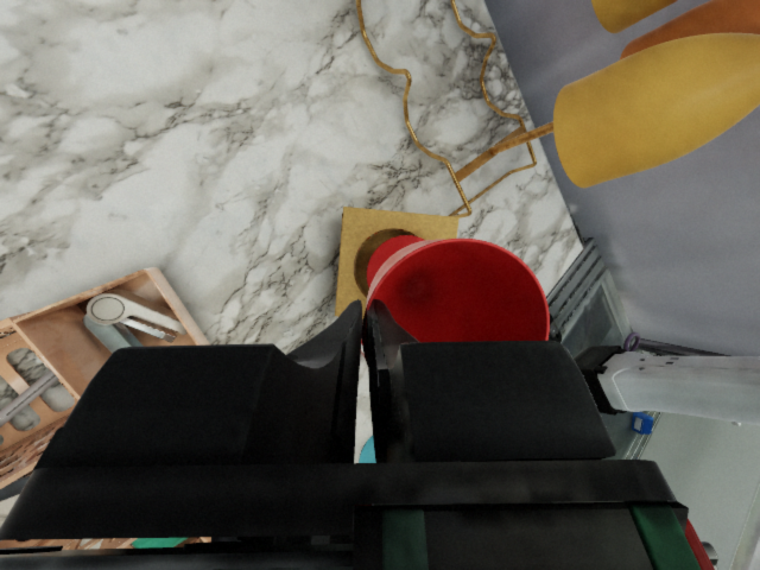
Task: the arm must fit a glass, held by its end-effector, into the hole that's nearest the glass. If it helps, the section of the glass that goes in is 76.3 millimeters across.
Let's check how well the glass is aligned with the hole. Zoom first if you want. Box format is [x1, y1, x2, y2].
[310, 180, 480, 350]
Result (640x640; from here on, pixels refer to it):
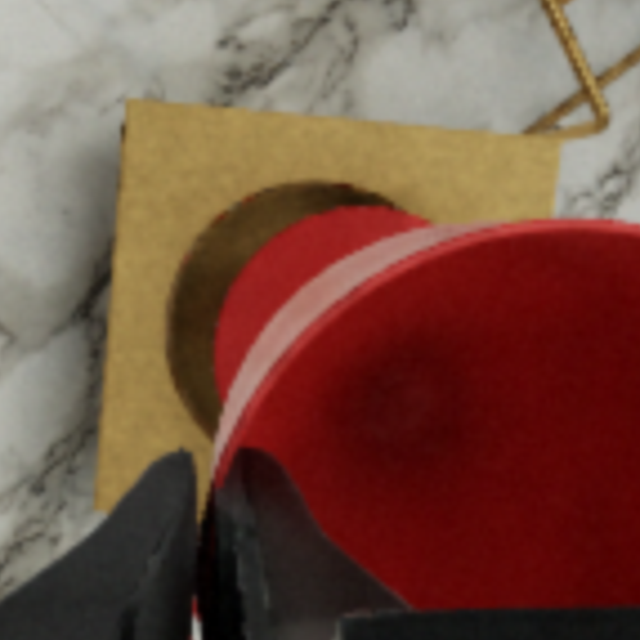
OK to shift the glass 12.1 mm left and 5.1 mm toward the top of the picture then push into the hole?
No. Swing the glass's rear end 5° left and 5° toward the top of the picture, pivoting on its leading end. Then make that move, and slide it straight in.
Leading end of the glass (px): (360, 355)
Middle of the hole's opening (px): (313, 333)
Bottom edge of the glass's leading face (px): (357, 497)
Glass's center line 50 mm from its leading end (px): (393, 392)
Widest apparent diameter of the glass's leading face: 296 px
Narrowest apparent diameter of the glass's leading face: 286 px
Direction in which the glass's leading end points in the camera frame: [-0.06, -0.19, 0.98]
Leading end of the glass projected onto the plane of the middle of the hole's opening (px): (358, 352)
